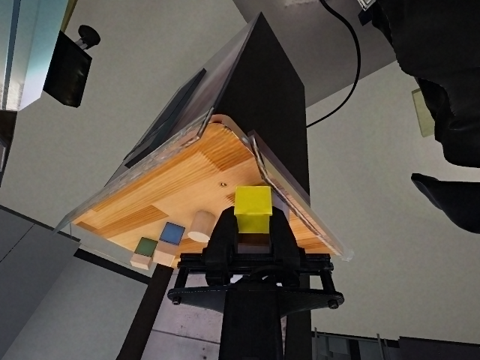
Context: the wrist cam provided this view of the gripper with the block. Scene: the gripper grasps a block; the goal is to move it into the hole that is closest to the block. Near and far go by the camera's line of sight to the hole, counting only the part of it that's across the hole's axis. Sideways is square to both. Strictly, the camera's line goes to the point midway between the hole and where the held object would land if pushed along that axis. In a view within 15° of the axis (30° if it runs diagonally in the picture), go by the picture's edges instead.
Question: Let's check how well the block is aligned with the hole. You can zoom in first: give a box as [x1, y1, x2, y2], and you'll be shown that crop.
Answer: [200, 170, 300, 270]
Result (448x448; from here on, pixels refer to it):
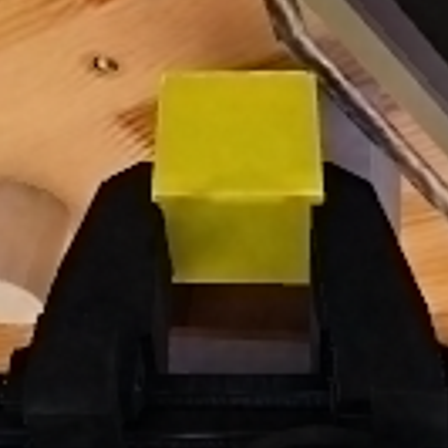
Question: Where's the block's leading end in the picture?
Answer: (240, 220)
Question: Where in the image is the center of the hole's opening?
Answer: (245, 251)
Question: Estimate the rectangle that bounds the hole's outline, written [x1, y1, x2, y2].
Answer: [153, 179, 332, 332]
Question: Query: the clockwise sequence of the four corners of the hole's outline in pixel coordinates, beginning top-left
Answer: (182, 182), (332, 179), (319, 332), (153, 327)
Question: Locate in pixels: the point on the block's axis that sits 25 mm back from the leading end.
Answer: (236, 141)
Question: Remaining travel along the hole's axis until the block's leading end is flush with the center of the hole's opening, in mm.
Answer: 4.8 mm
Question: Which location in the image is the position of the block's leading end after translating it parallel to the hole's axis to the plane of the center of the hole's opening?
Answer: (246, 233)
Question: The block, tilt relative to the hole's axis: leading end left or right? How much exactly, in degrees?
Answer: left, 13°
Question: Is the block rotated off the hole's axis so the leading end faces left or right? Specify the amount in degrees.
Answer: left, 13°
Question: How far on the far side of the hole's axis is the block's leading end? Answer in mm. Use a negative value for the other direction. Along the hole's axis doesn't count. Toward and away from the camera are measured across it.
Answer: 3.6
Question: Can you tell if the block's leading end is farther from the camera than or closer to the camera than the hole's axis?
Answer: farther
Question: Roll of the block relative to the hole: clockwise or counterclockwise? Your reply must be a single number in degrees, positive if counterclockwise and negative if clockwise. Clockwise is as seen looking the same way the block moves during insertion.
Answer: 8
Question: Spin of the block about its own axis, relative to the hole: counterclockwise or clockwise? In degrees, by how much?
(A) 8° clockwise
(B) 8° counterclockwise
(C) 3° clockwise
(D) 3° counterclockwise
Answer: B
